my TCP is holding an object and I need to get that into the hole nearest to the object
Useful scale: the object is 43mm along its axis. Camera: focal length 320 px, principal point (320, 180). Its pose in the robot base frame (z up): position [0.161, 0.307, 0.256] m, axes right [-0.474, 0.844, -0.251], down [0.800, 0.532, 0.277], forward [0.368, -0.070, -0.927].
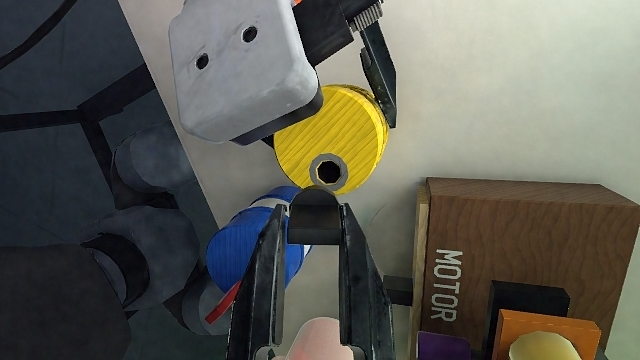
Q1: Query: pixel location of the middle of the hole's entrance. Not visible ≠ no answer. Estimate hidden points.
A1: (328, 172)

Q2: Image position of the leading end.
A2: (316, 193)

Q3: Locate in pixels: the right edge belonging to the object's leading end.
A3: (326, 193)

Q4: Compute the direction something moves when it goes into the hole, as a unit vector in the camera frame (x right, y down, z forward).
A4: [0.25, -0.28, 0.93]

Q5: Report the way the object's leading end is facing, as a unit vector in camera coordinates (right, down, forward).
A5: [0.01, -0.33, 0.94]

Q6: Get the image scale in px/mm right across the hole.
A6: 1.8

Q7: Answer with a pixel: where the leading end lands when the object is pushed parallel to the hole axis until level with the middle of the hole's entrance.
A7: (327, 179)

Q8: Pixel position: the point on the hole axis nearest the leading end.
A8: (317, 185)

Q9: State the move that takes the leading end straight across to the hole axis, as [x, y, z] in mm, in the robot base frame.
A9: [-3.9, -1.4, 0.0]

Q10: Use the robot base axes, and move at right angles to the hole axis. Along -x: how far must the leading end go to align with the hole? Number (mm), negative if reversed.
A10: 3.9

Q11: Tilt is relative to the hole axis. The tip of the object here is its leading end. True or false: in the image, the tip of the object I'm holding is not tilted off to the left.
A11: False

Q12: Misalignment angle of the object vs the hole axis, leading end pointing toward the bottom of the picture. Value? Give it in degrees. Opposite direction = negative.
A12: -3

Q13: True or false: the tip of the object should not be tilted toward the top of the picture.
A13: True

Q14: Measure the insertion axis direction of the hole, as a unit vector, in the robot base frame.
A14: [0.00, 0.00, -1.00]

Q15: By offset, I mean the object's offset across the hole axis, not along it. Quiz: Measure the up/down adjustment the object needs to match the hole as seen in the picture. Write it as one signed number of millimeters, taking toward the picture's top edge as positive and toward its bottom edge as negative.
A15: +4.1 mm

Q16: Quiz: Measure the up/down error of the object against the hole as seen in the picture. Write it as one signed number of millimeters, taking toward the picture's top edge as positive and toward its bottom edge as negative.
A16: -4.1 mm
